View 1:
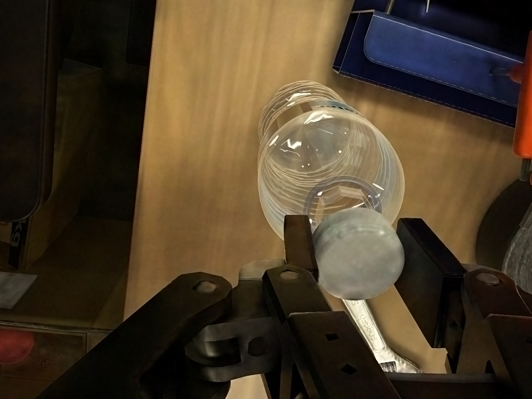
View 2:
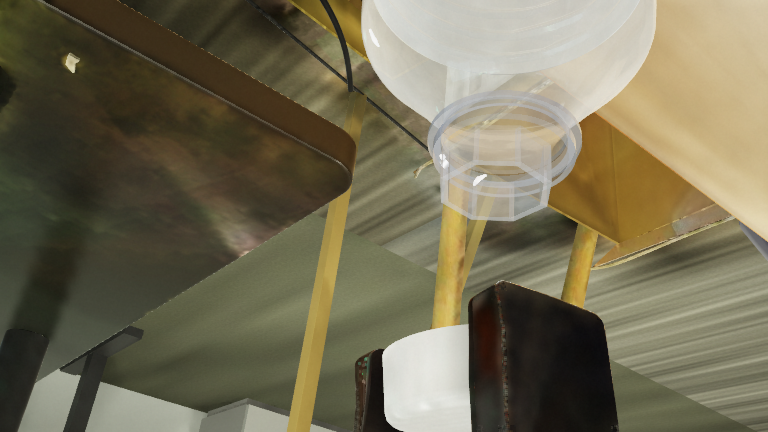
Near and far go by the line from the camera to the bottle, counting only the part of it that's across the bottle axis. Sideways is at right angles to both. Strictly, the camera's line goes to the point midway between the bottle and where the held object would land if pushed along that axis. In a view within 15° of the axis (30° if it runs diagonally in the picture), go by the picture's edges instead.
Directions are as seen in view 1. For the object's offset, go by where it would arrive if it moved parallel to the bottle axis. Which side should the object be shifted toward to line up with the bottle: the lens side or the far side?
the far side
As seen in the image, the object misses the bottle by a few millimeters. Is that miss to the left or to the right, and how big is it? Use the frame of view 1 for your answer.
To the left, 0.8 mm
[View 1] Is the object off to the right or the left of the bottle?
It's off to the left.
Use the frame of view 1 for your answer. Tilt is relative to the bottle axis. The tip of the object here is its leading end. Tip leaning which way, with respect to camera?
Toward the camera.
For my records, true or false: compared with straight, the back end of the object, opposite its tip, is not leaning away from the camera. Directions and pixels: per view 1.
False
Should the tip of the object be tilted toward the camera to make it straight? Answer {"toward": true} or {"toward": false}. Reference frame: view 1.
{"toward": false}
